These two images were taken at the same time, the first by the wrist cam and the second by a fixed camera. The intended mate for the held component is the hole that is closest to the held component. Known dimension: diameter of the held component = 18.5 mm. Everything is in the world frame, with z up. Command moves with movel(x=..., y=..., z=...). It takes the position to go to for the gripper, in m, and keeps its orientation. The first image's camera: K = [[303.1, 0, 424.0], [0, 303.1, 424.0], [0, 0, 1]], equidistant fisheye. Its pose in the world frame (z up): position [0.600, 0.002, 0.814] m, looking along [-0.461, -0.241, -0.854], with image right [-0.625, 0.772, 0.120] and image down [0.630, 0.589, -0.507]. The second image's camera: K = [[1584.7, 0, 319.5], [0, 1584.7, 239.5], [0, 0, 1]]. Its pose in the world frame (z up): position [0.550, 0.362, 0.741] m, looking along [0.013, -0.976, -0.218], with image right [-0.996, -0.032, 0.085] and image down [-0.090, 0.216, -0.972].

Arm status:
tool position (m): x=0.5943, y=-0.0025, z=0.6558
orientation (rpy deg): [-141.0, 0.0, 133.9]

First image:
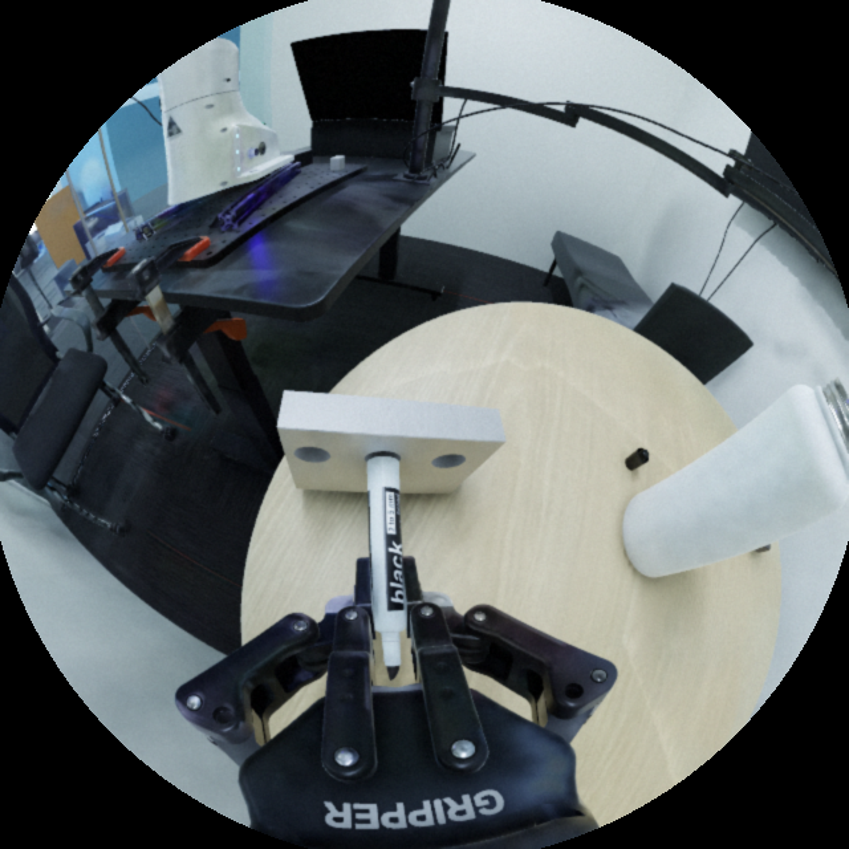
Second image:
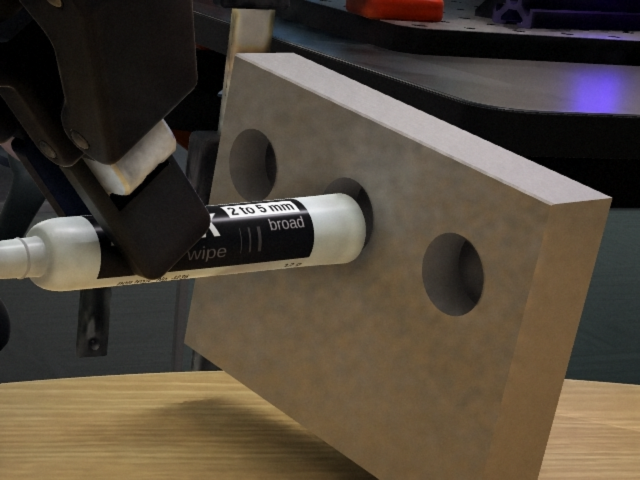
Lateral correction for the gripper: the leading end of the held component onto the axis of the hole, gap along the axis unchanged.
movel(x=0.5945, y=-0.0027, z=0.6588)

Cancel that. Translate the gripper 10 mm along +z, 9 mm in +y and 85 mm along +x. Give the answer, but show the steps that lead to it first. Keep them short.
Now at x=0.5943, y=-0.0025, z=0.6558
Move by x=0.0850, y=0.0090, z=0.0100
x: 0.5943 + 0.0850 = 0.6793
y: -0.0025 + 0.0090 = 0.0065
z: 0.6558 + 0.0100 = 0.6658
=> movel(x=0.6793, y=0.0065, z=0.6658)

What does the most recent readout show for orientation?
[-141.0, 0.0, 133.9]
